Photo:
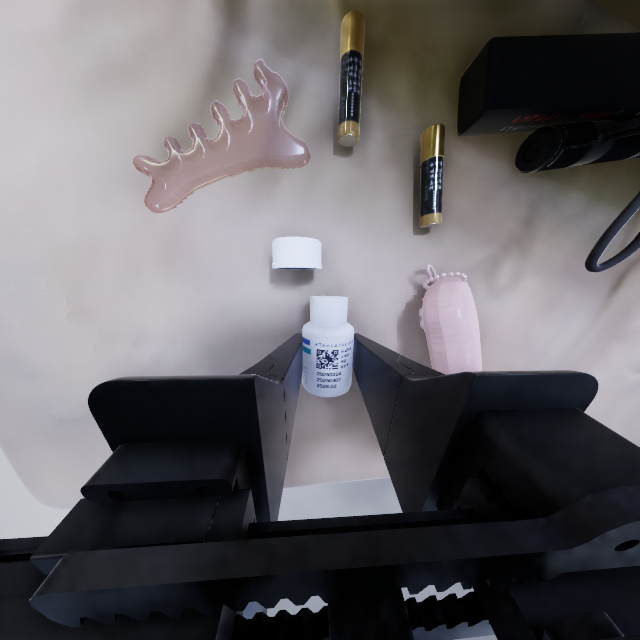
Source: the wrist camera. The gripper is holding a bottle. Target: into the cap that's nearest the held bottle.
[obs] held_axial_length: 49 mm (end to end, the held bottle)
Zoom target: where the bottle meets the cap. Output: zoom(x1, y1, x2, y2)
zoom(210, 200, 410, 400)
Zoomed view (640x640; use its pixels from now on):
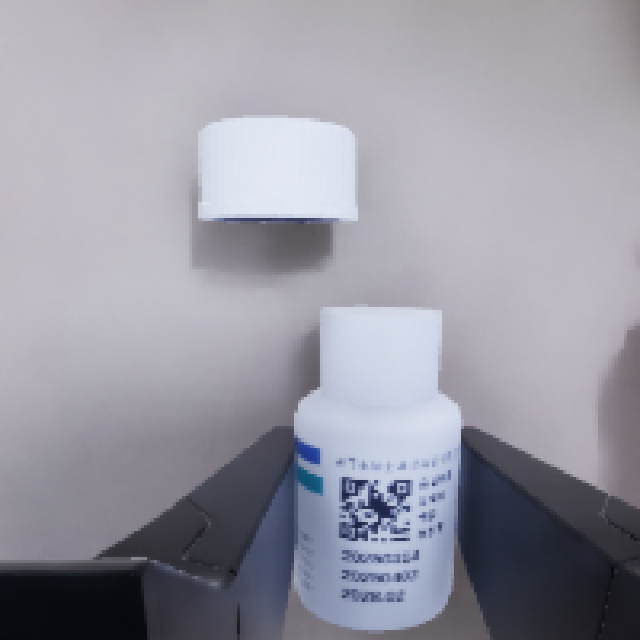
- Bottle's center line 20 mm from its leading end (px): [377, 432]
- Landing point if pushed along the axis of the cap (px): [383, 220]
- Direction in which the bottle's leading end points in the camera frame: [0.02, -0.98, -0.18]
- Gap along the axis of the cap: 14 mm
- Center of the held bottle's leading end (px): [381, 310]
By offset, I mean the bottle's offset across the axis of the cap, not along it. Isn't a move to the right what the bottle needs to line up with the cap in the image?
No
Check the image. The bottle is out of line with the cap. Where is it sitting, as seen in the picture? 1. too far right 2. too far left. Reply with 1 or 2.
1
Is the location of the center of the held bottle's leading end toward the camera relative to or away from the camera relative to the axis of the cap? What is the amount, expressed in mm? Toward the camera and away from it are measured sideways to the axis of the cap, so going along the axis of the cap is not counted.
Can't tell exactly from this view: probably between 9 mm toward and 15 mm away. I'd look again from closer, or from another side.
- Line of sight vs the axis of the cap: 88°
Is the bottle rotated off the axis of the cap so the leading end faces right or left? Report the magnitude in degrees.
1° right
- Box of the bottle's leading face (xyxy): [321, 306, 441, 315]
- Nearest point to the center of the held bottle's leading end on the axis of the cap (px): [281, 308]
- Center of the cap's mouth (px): [279, 219]
